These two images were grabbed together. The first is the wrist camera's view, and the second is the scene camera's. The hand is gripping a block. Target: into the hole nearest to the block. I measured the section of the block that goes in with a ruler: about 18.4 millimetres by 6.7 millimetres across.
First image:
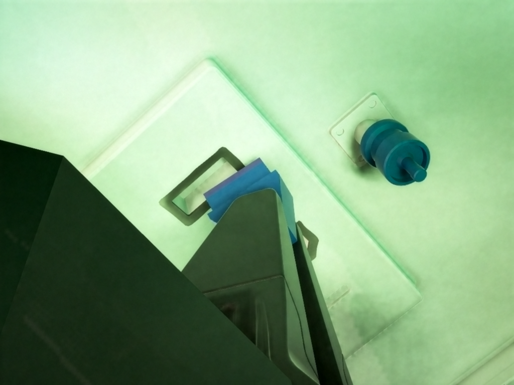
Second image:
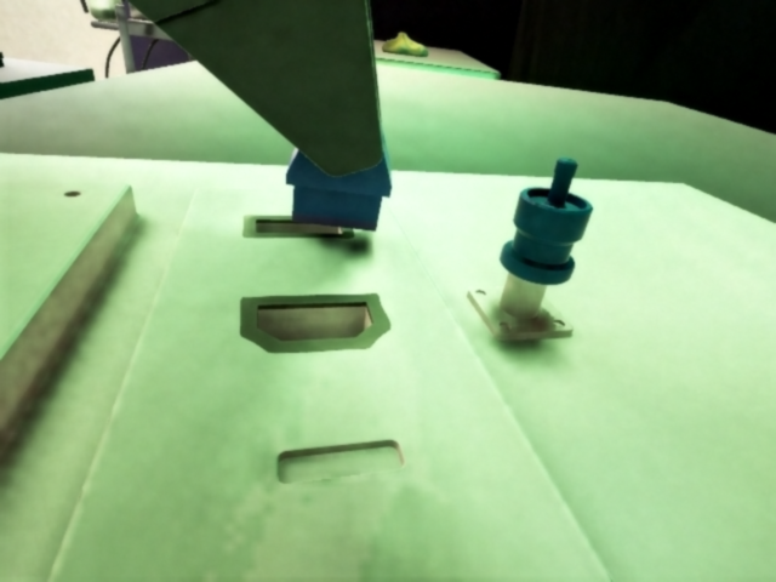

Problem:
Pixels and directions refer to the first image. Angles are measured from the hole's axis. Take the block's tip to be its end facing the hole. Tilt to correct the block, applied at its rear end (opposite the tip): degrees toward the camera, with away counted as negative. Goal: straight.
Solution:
9°

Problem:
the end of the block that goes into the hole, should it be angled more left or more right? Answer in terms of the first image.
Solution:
right

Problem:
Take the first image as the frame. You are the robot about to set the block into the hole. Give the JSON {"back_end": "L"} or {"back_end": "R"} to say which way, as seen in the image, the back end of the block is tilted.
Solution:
{"back_end": "R"}

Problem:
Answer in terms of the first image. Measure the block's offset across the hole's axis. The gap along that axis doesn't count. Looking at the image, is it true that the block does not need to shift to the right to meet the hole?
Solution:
Yes

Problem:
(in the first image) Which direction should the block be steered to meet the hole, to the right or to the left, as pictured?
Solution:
It should be steered to the left.

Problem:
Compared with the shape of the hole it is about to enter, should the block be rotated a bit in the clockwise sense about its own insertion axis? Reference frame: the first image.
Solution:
No

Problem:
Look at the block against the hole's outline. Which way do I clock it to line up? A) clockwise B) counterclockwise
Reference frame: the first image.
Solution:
B

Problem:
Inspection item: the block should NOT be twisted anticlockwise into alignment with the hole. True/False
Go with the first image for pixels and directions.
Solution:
False
